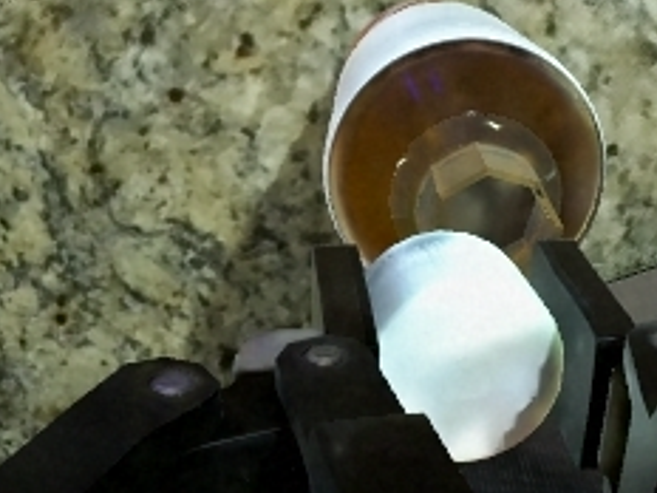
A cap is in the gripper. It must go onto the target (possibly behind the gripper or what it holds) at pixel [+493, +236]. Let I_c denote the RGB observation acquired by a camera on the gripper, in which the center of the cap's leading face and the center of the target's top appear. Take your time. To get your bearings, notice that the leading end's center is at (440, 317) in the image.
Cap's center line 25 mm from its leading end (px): (466, 385)
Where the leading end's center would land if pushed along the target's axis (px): (434, 288)
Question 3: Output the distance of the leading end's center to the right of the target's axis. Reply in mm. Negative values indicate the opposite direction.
-13
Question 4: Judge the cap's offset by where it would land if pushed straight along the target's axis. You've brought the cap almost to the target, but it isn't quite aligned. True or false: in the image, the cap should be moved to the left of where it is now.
False
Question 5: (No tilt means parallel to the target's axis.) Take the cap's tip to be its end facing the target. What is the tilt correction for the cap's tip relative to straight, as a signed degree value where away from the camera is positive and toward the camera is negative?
+3.4°
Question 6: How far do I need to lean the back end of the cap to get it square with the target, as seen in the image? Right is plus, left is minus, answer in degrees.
-4.2°
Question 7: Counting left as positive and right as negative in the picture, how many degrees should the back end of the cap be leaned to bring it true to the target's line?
4.2°
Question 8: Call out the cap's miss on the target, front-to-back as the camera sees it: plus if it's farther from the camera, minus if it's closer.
+6 mm
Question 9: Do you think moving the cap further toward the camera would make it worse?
No
